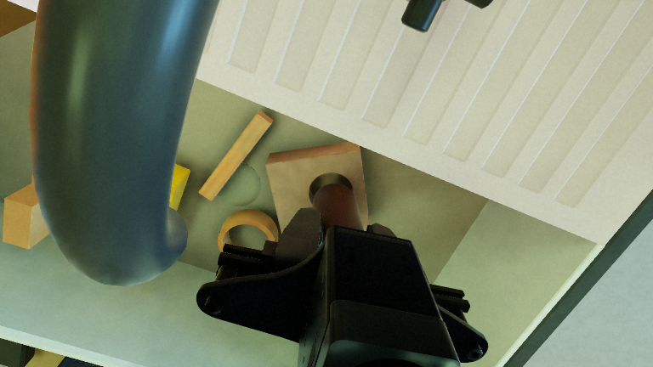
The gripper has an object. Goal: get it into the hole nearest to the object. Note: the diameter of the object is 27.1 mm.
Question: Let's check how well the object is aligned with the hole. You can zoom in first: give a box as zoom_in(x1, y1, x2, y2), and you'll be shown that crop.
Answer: zoom_in(290, 150, 390, 250)
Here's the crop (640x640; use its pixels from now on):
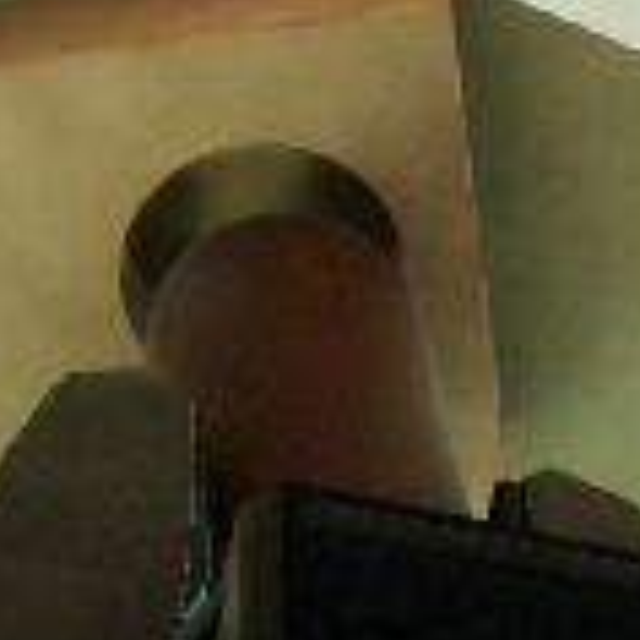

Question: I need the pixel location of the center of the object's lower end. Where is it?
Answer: (284, 342)

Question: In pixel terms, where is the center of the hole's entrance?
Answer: (262, 277)

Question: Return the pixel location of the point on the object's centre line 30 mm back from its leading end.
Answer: (297, 464)

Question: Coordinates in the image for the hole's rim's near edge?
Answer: (258, 143)

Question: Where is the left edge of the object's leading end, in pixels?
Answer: (145, 347)

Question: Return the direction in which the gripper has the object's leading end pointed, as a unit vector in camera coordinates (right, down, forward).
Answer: [-0.02, -0.30, 0.95]

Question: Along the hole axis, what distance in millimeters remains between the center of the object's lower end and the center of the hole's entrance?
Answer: 5.5 mm

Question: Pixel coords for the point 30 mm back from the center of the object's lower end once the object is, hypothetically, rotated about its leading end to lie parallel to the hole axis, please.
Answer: (289, 499)

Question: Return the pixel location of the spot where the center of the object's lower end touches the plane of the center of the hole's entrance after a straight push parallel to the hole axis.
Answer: (283, 317)

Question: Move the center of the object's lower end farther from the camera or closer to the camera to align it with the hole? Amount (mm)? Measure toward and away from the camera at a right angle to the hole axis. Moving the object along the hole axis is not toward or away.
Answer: closer, 4.5 mm

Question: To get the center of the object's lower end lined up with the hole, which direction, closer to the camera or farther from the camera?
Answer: closer

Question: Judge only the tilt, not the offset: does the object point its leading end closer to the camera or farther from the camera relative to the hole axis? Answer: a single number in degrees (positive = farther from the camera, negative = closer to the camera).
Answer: 6

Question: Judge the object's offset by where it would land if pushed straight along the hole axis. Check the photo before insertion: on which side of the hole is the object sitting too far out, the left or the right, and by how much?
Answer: The right, 1.9 mm

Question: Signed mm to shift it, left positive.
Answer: 1.9 mm
